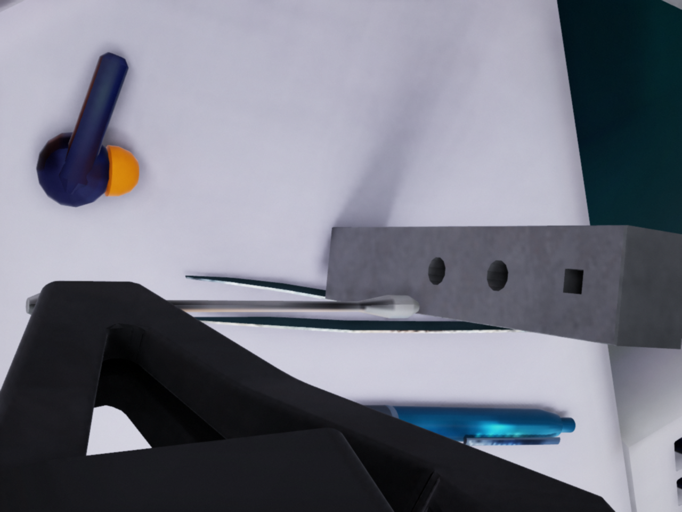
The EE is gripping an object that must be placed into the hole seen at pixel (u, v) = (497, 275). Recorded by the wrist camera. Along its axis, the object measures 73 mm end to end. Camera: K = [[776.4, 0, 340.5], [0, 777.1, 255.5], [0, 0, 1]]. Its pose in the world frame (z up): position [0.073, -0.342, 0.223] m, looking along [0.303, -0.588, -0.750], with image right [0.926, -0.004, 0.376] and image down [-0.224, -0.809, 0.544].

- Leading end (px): (415, 306)
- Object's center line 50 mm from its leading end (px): (177, 306)
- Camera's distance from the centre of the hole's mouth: 15.9 cm
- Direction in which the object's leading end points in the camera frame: [0.82, 0.04, 0.57]
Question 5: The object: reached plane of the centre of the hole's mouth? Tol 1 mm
No
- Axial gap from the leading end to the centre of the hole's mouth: 15.1 mm
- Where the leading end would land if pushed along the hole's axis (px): (475, 311)
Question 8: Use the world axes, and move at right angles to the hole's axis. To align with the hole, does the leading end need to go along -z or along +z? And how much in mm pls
+z, 0.9 mm
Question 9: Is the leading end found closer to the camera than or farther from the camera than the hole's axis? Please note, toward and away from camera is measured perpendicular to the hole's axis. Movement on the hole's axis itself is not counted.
Farther
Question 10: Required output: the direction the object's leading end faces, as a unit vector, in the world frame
[0.93, -0.37, -0.09]
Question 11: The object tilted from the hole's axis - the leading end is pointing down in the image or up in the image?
Up
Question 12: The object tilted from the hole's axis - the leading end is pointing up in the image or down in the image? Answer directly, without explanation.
Up
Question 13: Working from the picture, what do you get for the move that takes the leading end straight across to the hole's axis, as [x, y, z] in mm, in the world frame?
[3.6, 8.9, 0.9]
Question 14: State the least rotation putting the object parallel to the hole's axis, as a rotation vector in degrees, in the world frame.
[-2, -5, 0]
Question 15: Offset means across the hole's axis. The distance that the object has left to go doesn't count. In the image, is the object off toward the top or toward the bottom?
Bottom
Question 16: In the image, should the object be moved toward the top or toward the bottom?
Top
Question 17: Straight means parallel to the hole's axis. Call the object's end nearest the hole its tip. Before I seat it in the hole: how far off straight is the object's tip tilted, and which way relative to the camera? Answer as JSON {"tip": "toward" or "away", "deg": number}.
{"tip": "away", "deg": 4}
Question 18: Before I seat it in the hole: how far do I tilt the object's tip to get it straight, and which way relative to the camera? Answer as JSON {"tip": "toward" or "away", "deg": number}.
{"tip": "toward", "deg": 4}
